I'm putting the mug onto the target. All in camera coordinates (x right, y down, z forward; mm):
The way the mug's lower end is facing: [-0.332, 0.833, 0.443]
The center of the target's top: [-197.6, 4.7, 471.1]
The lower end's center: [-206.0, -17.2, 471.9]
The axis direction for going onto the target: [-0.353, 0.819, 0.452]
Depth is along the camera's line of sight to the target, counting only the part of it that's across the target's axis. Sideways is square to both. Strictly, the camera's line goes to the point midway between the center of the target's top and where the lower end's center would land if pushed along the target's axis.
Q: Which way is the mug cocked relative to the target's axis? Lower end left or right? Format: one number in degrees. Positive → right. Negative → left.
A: 1.0
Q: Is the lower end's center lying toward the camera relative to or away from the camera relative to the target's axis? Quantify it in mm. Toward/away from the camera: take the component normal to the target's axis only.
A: away, 15 mm
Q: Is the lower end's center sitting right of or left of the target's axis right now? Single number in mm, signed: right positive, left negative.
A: -11
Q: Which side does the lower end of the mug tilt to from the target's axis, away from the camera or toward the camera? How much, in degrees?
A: toward, 1.1°
